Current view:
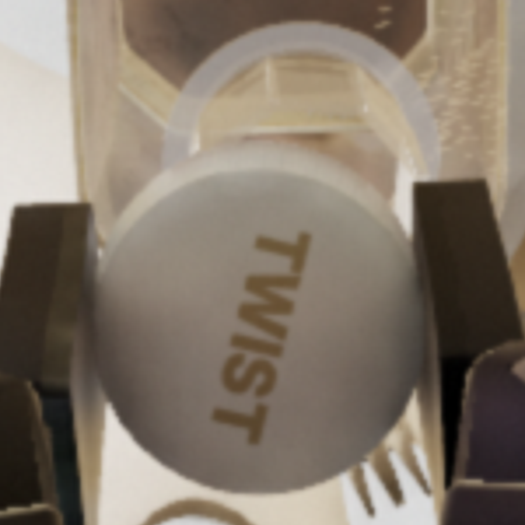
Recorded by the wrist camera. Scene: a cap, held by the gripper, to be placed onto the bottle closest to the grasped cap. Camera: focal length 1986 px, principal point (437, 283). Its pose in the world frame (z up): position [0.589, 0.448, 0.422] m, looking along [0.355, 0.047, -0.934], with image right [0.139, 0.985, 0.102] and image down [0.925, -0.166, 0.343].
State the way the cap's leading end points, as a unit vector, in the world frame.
[0.24, -0.02, -0.97]
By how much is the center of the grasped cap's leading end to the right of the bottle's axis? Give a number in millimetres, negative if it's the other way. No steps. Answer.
-6.3
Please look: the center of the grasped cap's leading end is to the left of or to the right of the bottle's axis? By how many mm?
Left, 6.3 mm
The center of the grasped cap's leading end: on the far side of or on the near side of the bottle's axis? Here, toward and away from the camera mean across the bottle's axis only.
Far side
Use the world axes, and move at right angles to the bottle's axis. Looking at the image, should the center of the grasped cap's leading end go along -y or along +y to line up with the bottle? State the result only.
+y
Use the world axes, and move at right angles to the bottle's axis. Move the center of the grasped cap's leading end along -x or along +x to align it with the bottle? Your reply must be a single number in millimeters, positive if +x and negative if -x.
-1.5
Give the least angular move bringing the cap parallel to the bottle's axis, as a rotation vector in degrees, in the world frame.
[1, 14, 0]
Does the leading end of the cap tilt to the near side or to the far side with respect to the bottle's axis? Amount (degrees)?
Far side, 14 degrees
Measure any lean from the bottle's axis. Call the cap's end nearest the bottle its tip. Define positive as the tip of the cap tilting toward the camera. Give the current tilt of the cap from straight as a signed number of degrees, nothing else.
-14
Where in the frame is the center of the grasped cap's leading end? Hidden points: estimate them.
(258, 302)
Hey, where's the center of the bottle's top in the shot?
(311, 212)
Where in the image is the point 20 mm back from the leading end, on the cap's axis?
(257, 329)
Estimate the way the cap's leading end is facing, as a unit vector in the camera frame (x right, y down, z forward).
[-0.09, -0.11, 0.99]
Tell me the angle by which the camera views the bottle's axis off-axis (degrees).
18 degrees
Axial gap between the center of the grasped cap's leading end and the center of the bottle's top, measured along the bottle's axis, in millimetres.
20.9 mm
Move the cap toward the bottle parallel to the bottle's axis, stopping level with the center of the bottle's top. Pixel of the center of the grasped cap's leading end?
(254, 234)
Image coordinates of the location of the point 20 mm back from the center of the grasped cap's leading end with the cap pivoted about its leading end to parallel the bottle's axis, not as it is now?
(262, 381)
